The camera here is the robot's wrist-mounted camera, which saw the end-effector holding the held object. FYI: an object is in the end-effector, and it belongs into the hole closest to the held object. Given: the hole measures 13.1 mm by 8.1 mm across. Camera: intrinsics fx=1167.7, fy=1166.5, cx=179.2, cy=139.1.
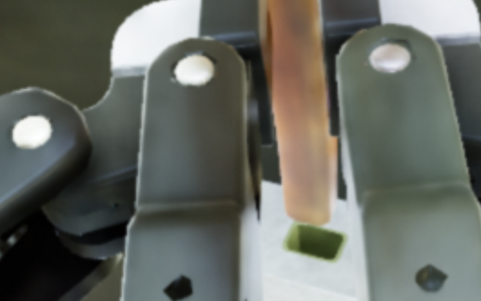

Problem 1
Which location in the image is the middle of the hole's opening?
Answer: (314, 241)
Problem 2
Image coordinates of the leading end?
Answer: (311, 213)
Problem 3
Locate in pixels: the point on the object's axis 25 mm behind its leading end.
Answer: (308, 172)
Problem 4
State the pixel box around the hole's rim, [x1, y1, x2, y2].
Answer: [286, 224, 343, 260]
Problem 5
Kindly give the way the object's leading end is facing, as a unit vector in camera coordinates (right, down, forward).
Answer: [0.13, 0.43, 0.90]
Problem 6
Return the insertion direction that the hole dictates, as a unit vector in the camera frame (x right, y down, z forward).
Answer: [0.13, 0.60, 0.79]
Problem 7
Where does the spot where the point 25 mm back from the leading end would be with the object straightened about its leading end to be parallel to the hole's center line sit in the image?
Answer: (306, 152)
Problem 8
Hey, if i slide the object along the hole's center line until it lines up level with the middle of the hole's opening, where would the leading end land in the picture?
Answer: (313, 240)
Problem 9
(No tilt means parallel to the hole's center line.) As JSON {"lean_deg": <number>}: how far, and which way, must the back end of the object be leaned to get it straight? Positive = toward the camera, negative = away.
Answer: {"lean_deg": -12}
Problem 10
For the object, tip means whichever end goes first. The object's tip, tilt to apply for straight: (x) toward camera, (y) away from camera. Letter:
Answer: x
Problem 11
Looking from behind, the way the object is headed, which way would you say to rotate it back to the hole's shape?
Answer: Clockwise.
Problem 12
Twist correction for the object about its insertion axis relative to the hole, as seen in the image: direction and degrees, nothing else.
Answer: clockwise 5°
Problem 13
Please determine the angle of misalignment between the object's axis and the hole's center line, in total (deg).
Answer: 12
